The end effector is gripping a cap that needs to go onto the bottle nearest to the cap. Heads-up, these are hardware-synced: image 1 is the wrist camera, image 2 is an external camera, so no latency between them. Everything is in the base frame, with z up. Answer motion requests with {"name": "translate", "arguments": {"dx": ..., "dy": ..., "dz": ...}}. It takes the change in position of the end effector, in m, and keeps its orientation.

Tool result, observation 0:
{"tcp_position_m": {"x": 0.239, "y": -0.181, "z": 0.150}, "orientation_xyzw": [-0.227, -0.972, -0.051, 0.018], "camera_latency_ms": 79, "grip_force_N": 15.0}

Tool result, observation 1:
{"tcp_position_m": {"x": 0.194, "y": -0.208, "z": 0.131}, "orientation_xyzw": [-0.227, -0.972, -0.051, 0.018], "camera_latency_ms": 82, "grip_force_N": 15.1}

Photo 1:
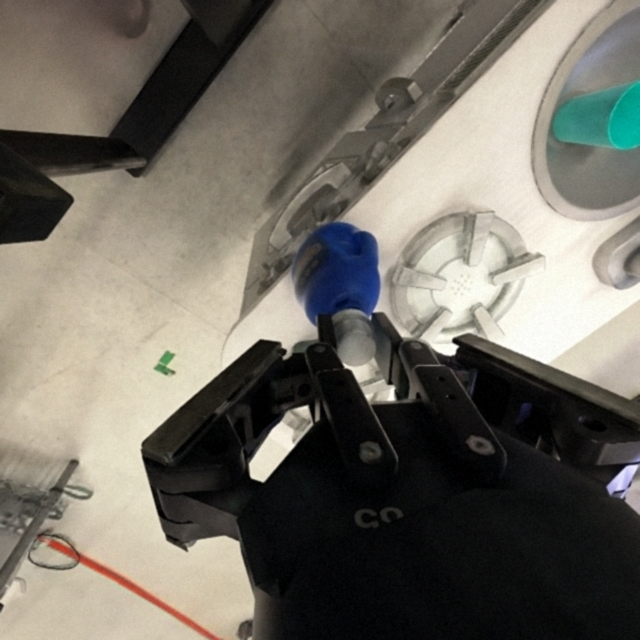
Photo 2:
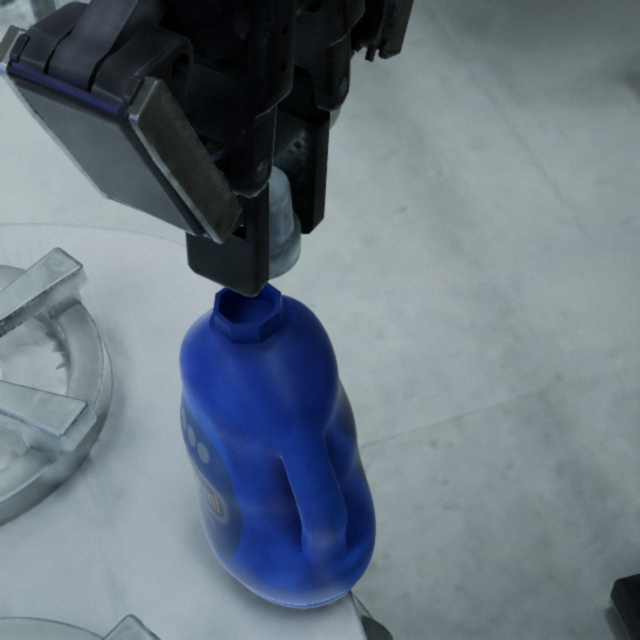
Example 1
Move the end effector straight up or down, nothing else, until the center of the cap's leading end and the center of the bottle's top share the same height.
{"name": "translate", "arguments": {"dx": 0.000, "dy": 0.000, "dz": -0.017}}
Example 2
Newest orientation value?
[-0.227, -0.972, -0.051, 0.018]
